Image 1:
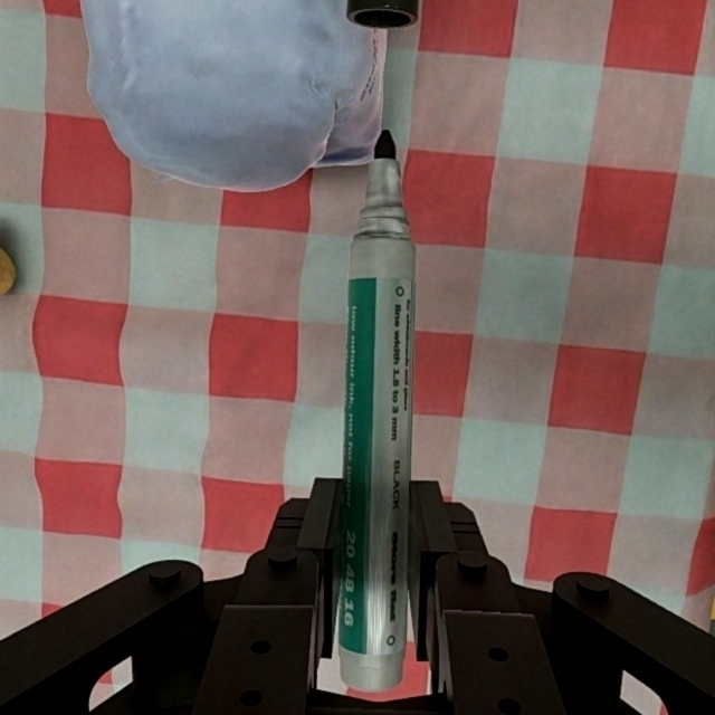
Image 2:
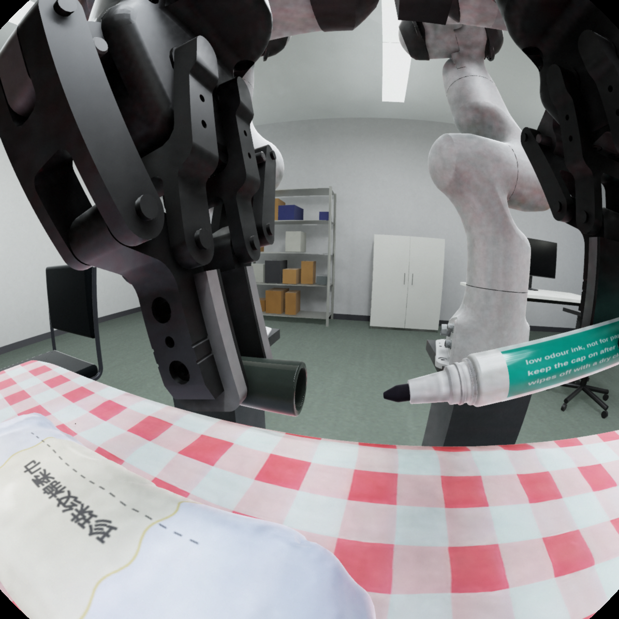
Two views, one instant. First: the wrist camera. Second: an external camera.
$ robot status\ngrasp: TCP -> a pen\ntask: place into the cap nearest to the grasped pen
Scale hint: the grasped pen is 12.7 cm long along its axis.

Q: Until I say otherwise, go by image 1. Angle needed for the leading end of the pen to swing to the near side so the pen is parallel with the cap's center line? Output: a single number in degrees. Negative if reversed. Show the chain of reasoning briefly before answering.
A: If it were straight, the pen would be seen about 83° from end-on
It's seen about 70° from end-on
Its back end leans 83 - 70 = 13° to the near side, so its leading end points to the far side
Final answer: +13

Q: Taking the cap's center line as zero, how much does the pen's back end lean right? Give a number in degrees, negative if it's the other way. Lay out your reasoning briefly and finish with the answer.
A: Leading end at [385, 130]
50 mm back along its center line: [380, 344]
If it were straight, that would be at [375, 341]
The difference has a component of 4.4 px right
At about 4.17 px/mm, that's 4.4 / 4.17 = 1.1 mm
Its back end leans asin(1.1 / 50) = 1° that way, so its leading end points left
Final answer: +1

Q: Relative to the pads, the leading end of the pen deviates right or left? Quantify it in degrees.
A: 0 degrees
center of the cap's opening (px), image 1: [382, 19]
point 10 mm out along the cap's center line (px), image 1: [380, 66]
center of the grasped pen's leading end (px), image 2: [383, 395]
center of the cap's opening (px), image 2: [300, 389]
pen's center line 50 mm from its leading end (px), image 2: [537, 365]
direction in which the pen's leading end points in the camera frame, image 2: [-0.96, 0.15, 0.23]
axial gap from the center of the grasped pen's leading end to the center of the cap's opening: 23.9 mm
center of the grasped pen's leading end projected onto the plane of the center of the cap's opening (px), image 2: [302, 387]
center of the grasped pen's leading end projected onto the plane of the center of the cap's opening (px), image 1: [391, 19]

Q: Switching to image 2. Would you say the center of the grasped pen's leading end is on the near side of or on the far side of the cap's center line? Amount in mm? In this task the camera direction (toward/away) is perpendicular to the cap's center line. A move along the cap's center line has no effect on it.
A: far side, 1.9 mm

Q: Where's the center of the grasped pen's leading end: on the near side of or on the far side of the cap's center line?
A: far side
